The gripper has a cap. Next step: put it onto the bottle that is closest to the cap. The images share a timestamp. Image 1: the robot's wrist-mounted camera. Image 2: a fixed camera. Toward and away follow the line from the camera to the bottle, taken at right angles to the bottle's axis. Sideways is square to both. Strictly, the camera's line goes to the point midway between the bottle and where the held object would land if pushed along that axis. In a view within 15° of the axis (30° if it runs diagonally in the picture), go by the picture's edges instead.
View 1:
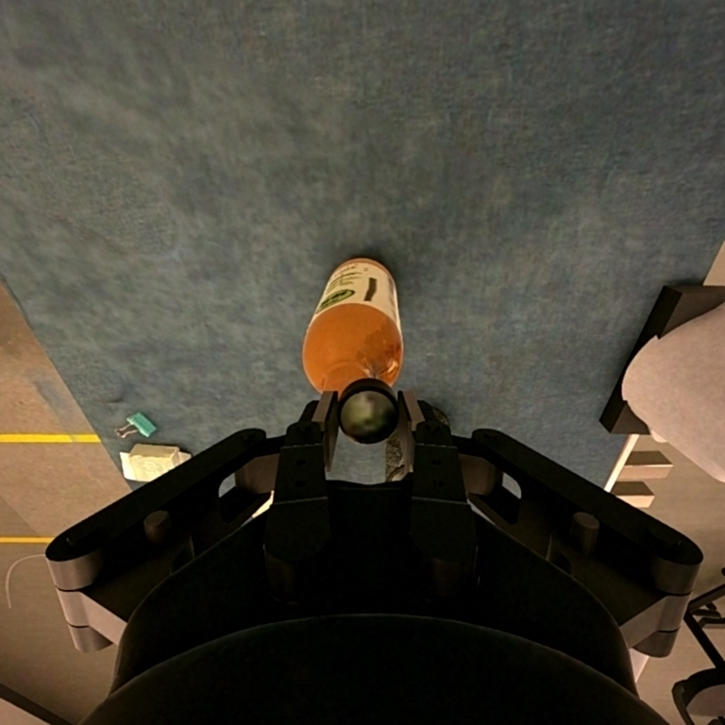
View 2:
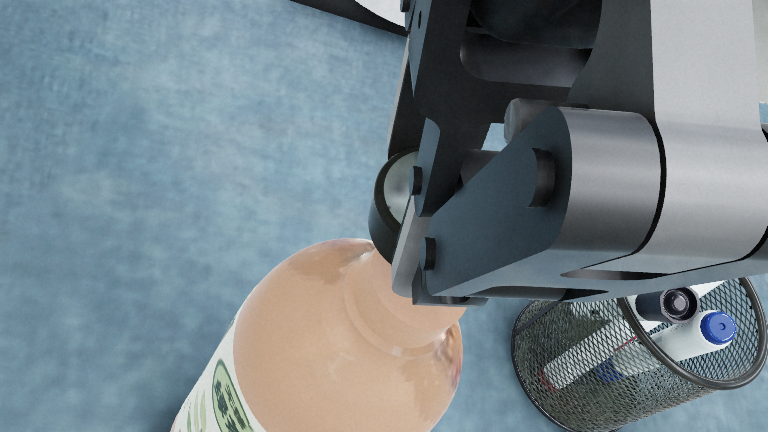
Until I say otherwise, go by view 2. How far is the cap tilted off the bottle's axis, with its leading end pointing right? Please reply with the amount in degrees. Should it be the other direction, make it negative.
13
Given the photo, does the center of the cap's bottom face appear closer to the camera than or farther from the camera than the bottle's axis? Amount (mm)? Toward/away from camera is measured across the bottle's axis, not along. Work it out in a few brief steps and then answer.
View 2: leading end at (428, 228), bottle at (421, 278)
View 1: leading end at (368, 405), bottle at (346, 398)
Let g be the gap along the axis, d the offset away from view 2's camera, and s the offset to the right in view 2
s ≈ -6.9 mm
In view 2 it looks 9.7 mm out along the axis: 0.6 g + 0.8 d + 0.03 s = 9.7
In view 1 it looks 11.3 mm across the axis (right is positive): 0.86 d - 0.51 s = 11.3
Solving: g = 4.4 mm, d = 9.0 mm
Final answer: farther, 9.0 mm
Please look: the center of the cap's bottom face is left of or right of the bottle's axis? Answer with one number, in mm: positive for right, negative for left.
-6.9
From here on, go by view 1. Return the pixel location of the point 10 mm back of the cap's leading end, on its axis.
(367, 412)
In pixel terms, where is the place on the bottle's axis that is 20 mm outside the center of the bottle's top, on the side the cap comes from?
(343, 424)
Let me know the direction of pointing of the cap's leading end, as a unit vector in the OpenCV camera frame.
[0.03, -0.24, 0.97]
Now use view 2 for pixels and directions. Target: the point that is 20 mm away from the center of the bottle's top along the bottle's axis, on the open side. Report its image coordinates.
(460, 238)
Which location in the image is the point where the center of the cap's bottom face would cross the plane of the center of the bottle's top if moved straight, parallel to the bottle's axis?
(420, 237)
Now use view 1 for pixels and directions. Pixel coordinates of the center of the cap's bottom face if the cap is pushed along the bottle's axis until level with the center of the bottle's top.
(368, 399)
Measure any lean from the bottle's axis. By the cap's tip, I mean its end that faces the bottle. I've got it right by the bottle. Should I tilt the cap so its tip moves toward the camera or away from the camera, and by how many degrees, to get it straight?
Tip toward the camera, 16°
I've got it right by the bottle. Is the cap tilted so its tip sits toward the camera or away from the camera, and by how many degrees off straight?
Tip away from the camera, 16°
